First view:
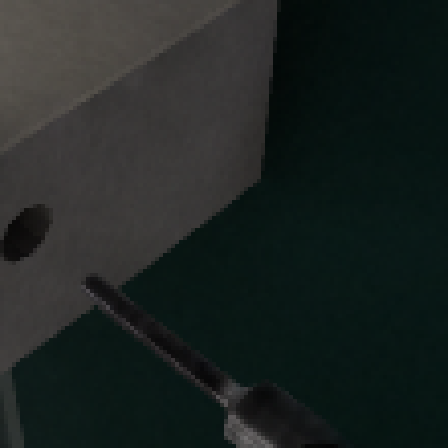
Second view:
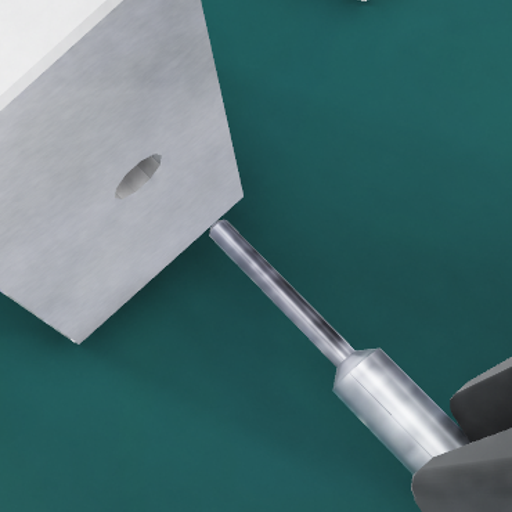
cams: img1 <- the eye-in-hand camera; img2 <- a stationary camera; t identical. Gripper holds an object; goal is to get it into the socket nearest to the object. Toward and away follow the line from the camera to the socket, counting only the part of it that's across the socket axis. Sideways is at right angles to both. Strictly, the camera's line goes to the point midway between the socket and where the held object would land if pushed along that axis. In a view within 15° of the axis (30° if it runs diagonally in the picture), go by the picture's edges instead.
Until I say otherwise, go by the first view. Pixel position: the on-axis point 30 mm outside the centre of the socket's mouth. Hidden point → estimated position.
(271,422)

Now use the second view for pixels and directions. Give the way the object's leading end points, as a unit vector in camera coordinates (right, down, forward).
[-0.62, -0.69, 0.36]

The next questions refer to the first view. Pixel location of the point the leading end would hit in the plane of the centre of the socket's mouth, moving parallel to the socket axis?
(15,224)

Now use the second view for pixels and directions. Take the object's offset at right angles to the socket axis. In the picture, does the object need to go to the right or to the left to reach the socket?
It needs to go to the left.

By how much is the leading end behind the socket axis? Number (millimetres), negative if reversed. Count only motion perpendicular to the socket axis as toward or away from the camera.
-1.0

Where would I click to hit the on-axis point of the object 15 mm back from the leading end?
(324,337)

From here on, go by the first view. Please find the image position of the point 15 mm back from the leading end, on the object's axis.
(211,380)

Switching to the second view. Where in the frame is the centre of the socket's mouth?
(138,176)

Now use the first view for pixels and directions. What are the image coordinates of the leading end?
(86,281)

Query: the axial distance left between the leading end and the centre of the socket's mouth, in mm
9.4 mm

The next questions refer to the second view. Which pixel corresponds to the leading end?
(214,224)

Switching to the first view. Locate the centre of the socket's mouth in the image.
(26,232)

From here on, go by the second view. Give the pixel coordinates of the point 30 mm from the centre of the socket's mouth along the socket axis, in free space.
(351,398)

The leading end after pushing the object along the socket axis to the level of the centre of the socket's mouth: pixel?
(151,159)
